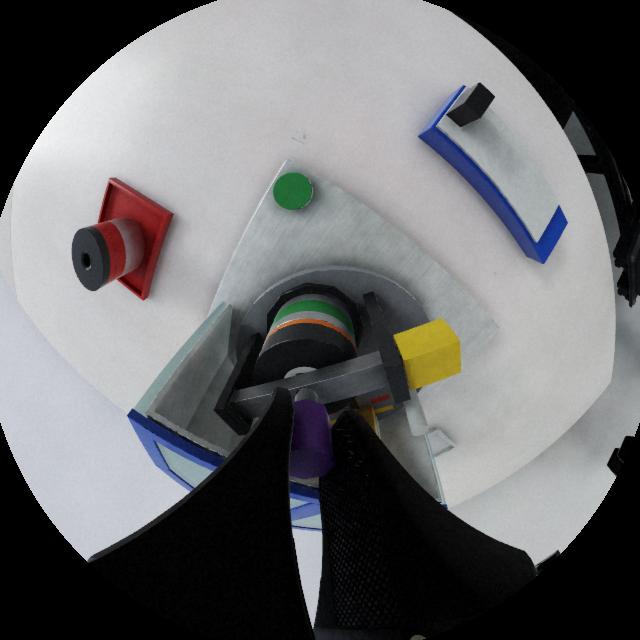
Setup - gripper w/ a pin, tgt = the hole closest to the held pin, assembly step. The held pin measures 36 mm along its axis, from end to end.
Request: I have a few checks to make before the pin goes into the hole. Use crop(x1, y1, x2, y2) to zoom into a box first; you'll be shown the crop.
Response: crop(220, 310, 370, 460)
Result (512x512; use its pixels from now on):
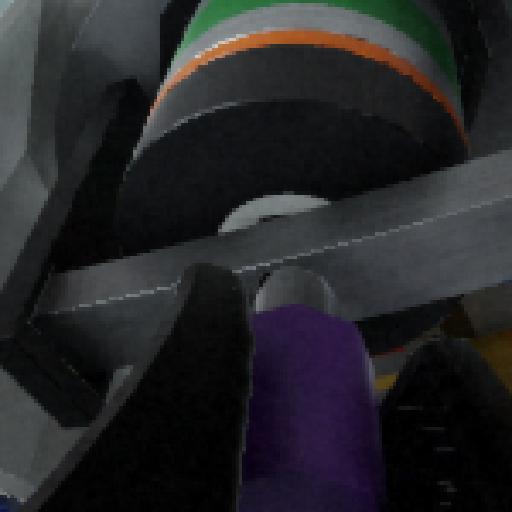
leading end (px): (293, 283)
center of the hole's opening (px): (291, 299)
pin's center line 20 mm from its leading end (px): (292, 402)
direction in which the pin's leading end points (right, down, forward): [-0.04, -0.33, 0.94]
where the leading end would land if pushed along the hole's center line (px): (295, 261)
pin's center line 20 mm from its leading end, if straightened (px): (275, 421)
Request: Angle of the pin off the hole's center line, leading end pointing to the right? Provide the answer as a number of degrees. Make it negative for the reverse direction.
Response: -3.9
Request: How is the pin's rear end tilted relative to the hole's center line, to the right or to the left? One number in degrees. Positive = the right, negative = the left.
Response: 3.9
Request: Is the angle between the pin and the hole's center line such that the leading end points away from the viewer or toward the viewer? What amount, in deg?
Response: 9.7 degrees away
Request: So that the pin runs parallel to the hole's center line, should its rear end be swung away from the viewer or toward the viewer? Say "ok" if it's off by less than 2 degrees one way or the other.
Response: away
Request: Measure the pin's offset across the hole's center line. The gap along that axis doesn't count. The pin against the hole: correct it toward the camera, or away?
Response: away
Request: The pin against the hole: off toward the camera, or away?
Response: toward the camera
